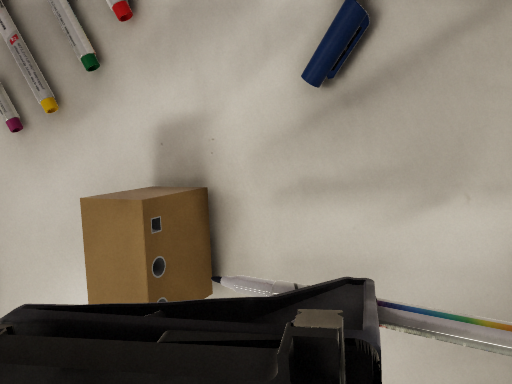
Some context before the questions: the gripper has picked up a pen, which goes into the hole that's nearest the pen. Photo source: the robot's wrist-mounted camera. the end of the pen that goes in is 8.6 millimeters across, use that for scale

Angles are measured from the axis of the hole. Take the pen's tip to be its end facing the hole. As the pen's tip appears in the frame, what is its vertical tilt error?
Tip tilted up
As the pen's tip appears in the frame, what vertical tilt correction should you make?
Tip tilted down
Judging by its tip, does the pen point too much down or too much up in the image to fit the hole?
up
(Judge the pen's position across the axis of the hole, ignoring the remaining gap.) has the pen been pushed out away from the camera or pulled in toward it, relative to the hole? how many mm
pushed out away from the camera, 1 mm
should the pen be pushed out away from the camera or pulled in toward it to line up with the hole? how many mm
pulled in toward the camera, 1 mm
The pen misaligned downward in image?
Yes
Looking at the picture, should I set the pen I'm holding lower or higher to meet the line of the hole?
higher
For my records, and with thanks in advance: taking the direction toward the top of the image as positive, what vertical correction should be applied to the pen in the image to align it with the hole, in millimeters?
+2 mm
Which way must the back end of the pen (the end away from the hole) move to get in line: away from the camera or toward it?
Away from the camera
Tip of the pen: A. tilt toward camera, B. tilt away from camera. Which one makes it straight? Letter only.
A
